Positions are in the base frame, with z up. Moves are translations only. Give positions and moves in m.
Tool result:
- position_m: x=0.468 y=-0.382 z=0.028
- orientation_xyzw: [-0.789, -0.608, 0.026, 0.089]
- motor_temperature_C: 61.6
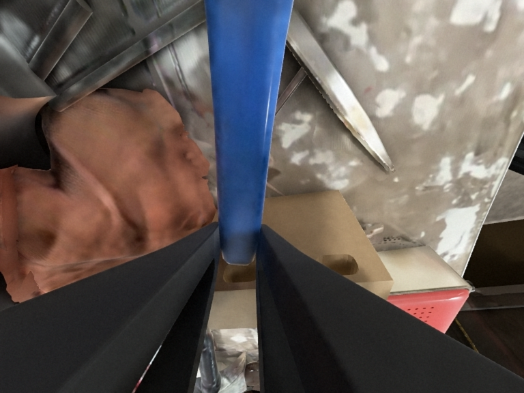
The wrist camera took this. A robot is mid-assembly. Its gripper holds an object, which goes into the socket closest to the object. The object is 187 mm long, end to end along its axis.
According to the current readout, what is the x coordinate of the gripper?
0.468 m

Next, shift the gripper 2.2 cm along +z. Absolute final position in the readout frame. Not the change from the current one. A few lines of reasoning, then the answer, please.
Now at x=0.468 y=-0.382 z=0.028
Move by x=0.000 y=0.000 z=0.022
x: 0.468 + 0.000 = 0.468
y: -0.382 + 0.000 = -0.382
z: 0.028 + 0.022 = 0.050
Answer: x=0.468 y=-0.382 z=0.050
